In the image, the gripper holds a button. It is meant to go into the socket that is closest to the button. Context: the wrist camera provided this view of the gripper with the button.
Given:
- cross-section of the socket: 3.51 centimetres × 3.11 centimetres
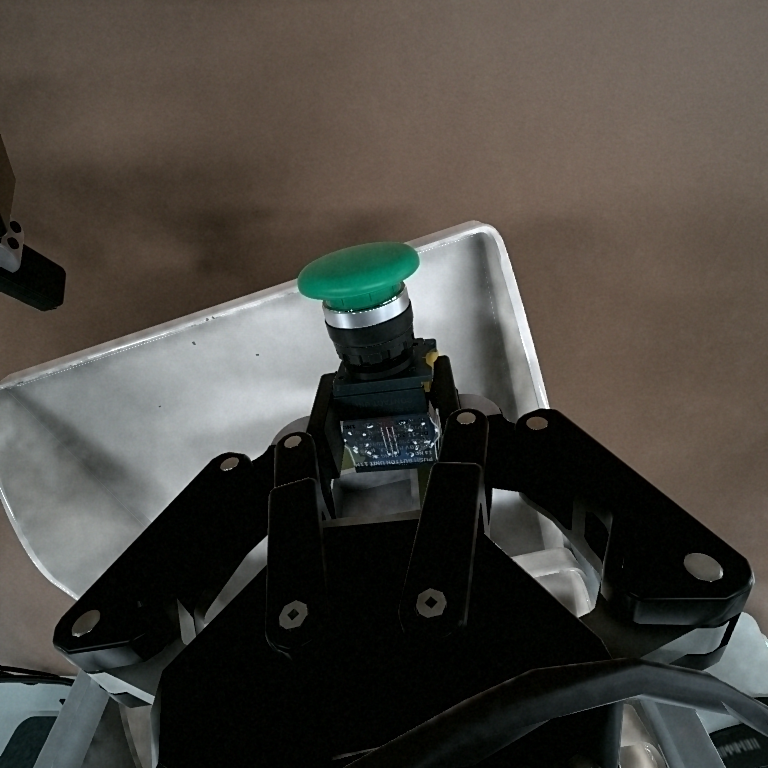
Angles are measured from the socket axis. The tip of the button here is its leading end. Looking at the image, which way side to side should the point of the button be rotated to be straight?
Right
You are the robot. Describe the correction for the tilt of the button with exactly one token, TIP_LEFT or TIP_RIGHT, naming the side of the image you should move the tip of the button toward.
TIP_RIGHT
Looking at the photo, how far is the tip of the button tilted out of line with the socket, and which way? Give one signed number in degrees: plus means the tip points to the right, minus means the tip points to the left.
-8°
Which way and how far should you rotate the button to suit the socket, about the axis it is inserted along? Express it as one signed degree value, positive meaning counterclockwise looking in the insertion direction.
+5°
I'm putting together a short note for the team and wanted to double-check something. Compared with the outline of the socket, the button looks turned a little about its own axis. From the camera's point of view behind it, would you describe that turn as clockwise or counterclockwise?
Clockwise
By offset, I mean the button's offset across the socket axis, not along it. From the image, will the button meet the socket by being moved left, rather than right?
Yes
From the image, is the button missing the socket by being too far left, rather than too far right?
No
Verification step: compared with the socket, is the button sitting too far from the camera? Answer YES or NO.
YES
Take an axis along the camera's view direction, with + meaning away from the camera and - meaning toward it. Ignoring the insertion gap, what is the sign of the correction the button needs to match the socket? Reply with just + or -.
-
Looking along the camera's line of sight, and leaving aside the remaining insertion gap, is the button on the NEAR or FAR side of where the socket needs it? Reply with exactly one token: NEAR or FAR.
FAR
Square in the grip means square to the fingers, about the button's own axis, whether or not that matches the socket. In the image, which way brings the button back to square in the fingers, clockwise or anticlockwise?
anticlockwise
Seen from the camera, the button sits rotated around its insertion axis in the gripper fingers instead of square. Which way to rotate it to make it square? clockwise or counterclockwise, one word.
counterclockwise
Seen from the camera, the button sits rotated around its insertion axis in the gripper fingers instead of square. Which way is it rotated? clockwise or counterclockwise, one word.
clockwise
